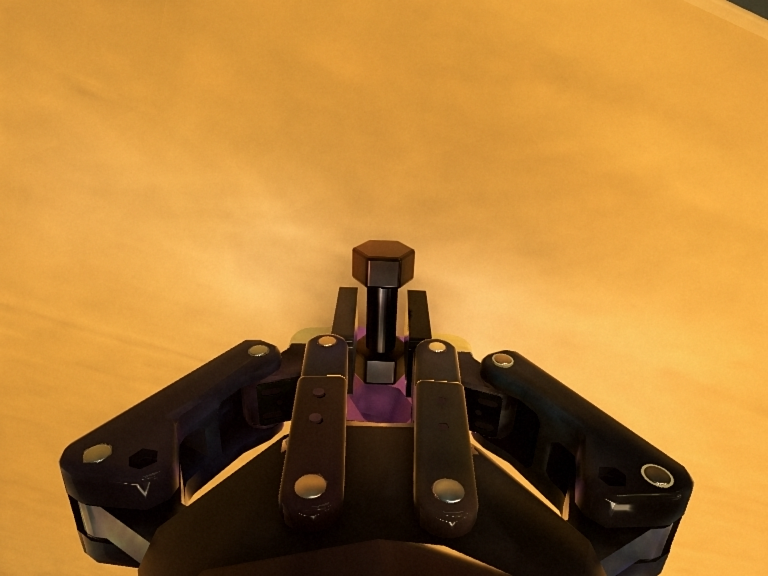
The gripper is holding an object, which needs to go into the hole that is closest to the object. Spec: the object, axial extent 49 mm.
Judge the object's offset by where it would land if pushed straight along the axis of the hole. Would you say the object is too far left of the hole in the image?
Yes
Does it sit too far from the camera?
No.
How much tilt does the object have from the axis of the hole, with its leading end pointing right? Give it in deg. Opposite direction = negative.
15
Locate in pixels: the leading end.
[379, 372]
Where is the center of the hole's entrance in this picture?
[383, 403]
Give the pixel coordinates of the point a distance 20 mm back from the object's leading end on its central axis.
[381, 325]
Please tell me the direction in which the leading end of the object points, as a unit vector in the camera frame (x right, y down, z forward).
[-0.03, 0.92, 0.40]
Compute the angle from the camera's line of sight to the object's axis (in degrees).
58
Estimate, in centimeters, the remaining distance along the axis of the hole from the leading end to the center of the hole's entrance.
1.38 cm
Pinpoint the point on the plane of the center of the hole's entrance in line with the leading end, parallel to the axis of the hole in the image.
[369, 401]
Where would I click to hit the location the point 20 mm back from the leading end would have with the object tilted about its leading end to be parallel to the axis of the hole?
[395, 328]
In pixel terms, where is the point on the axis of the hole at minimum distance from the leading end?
[393, 374]
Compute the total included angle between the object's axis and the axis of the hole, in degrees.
15
